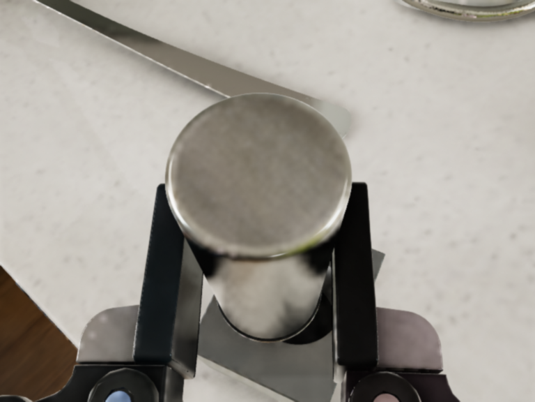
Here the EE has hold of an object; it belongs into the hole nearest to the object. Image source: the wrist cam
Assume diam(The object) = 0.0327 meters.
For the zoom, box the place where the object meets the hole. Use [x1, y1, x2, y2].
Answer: [130, 112, 420, 402]
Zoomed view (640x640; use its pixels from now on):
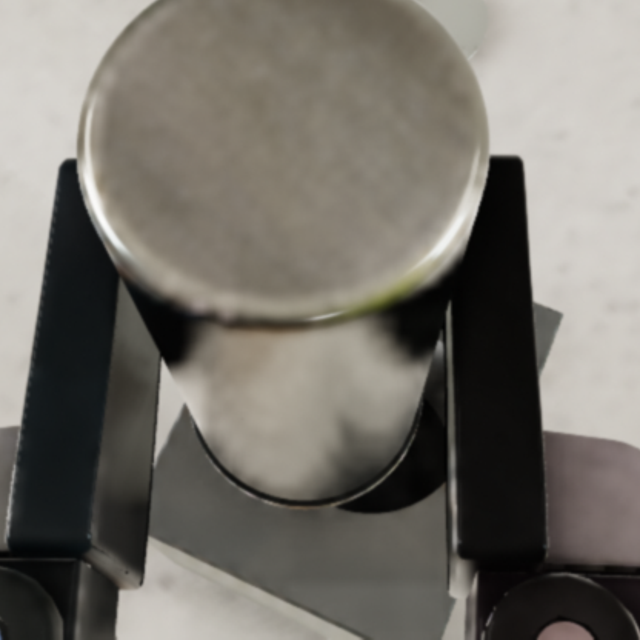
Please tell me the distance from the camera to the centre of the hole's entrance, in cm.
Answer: 18.7 cm
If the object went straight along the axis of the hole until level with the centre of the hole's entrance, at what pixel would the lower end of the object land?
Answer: [311, 432]
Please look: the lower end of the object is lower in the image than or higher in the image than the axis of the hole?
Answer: Lower
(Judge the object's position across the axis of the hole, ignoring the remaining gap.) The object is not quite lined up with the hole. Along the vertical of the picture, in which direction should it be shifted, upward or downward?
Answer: Upward
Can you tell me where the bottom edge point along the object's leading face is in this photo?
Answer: [305, 510]
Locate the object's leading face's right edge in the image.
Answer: [421, 390]
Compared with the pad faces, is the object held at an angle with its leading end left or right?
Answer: Left
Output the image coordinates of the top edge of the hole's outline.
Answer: [366, 311]
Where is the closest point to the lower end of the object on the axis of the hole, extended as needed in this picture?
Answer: [372, 364]
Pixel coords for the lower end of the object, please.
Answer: [305, 391]
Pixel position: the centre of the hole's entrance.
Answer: [369, 408]
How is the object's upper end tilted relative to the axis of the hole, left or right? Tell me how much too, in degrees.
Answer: Right, 1°
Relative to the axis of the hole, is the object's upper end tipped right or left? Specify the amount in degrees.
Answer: Right, 1°
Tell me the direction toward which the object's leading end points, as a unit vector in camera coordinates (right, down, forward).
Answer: [0.02, 0.41, 0.91]
